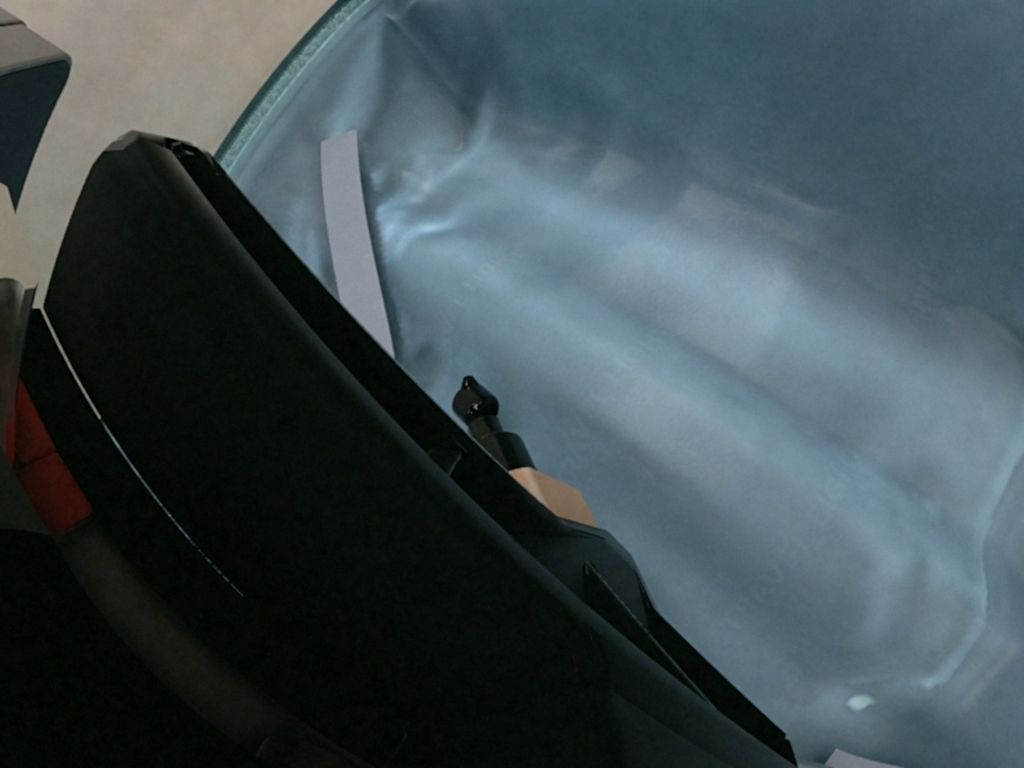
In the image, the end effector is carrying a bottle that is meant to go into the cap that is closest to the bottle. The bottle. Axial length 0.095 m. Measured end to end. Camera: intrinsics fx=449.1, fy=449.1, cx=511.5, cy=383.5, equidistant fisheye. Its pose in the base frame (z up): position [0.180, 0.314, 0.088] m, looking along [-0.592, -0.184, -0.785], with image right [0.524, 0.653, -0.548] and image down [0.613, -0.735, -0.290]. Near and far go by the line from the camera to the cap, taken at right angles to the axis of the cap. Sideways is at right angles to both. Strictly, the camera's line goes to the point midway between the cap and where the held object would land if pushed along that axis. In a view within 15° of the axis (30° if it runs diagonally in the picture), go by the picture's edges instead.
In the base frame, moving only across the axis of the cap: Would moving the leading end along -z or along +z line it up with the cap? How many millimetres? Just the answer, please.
-z, 11 mm
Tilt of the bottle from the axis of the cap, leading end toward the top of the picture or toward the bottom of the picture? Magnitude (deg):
up, 18.3°
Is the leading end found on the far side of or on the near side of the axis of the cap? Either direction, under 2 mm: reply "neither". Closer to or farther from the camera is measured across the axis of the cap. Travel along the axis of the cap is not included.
near side
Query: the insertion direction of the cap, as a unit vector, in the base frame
[-0.99, -0.14, 0.06]
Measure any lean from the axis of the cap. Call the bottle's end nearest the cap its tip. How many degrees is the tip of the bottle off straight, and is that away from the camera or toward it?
8.9°, away from the camera
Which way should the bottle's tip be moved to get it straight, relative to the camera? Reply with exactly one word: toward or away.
toward
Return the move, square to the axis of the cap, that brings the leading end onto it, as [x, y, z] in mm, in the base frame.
[-0.7, 0.4, -11.2]
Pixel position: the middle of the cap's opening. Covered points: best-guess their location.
(486,416)
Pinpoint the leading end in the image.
(484,427)
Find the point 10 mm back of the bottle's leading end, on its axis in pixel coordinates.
(493,450)
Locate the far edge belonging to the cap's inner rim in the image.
(492,422)
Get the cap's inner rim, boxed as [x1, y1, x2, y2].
[473, 403, 498, 428]
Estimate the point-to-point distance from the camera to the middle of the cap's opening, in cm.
16.0 cm
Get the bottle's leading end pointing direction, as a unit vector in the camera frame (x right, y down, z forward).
[-0.33, -0.65, 0.68]
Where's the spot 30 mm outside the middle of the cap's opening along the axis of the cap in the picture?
(542,468)
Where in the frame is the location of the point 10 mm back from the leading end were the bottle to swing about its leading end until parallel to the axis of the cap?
(503,445)
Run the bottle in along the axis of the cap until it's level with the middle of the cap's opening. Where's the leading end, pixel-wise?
(466,410)
